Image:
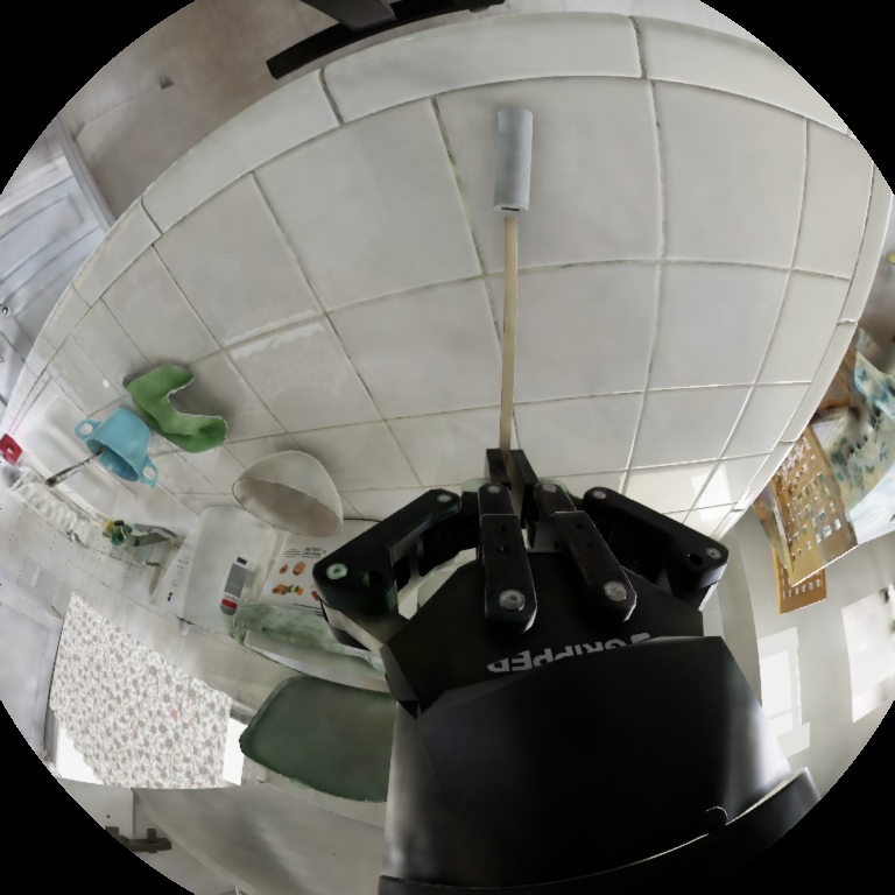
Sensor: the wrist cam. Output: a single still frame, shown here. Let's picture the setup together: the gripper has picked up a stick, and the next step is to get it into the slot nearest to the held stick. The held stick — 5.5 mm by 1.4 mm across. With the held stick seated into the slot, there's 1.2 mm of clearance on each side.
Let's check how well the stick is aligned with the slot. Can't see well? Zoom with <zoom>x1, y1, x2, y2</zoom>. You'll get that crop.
<zoom>460, 170, 580, 290</zoom>
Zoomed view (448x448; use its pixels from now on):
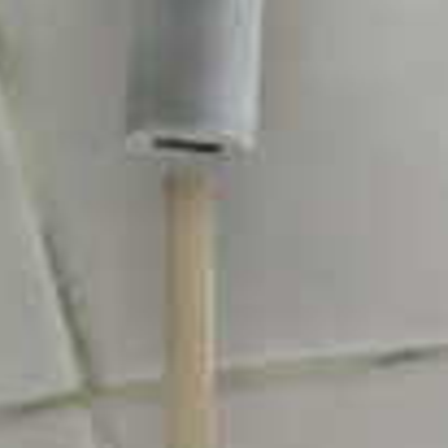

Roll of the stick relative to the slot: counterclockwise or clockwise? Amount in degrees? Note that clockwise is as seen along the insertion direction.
Unclear from this view: somewhere between 23° clockwise and 21° counterclockwise. A closer look or another angle would help.

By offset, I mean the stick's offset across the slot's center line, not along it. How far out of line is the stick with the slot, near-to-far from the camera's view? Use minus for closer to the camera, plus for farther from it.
+3.6 mm

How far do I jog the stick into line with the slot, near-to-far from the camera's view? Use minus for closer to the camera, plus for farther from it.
-3.6 mm

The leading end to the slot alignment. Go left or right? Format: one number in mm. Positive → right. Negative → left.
-0.2
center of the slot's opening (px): (187, 145)
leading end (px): (186, 177)
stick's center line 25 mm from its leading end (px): (187, 376)
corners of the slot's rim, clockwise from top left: (153, 137), (224, 146), (219, 154), (151, 145)
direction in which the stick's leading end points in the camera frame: [0.00, -0.94, -0.35]

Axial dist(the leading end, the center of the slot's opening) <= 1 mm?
no
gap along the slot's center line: 3.1 mm
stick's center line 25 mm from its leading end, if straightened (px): (171, 376)
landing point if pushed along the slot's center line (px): (188, 153)
